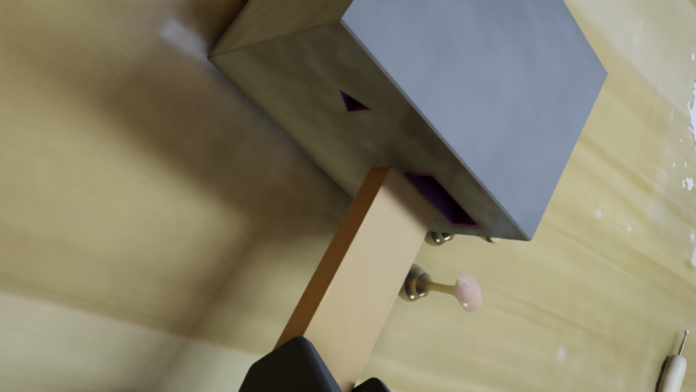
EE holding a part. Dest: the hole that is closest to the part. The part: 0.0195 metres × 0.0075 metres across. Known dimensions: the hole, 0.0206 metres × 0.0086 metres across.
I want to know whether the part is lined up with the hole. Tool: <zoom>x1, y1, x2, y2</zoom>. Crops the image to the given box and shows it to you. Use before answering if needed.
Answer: <zoom>160, 40, 510, 390</zoom>
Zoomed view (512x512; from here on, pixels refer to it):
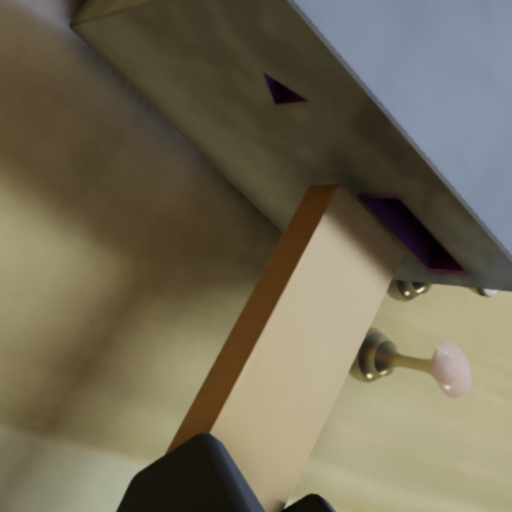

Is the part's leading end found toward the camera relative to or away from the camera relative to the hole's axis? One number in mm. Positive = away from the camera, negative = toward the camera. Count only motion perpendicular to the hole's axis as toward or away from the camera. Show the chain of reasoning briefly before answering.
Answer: Leading end at [358, 217], hole at [414, 235]
Gap along the axis ≈ 2.7 mm
Pushed straight in, it lands at [365, 205]
Its miss has a component of 3.4 px toward the camera
Scale that way ≈ 2.41 px/mm
Offset = 3.4 / 2.41 = 1.4 mm
=> -1.4

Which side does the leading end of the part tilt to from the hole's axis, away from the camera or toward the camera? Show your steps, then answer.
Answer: Leading end at [358, 217]
30 mm back along its center line: [281, 371]
If it were straight, that would be at [273, 370]
The difference has a component of 2.5 px toward the camera
At about 1.49 px/mm, that's 2.5 / 1.49 = 1.7 mm
Its back end leans asin(1.7 / 30) = 3° that way, so its leading end points away from the camera
=> Away

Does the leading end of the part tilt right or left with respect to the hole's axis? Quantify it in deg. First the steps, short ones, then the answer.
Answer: Leading end at [358, 217]
30 mm back along its center line: [281, 371]
If it were straight, that would be at [273, 370]
The difference has a component of 7.6 px right
At about 6.39 px/mm, that's 7.6 / 6.39 = 1.2 mm
Its back end leans asin(1.2 / 30) = 2° that way, so its leading end points left
=> Left, 2°

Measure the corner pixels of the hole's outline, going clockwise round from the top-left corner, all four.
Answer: [361, 198], [398, 198], [465, 271], [427, 268]

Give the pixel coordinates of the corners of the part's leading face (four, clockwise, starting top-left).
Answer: [308, 183], [340, 180], [406, 251], [374, 251]

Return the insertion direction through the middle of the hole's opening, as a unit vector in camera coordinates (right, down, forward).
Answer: [0.48, -0.81, 0.35]

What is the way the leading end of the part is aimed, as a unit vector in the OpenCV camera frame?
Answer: [0.44, -0.80, 0.40]

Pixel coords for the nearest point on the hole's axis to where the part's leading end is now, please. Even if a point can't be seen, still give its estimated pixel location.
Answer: [407, 247]
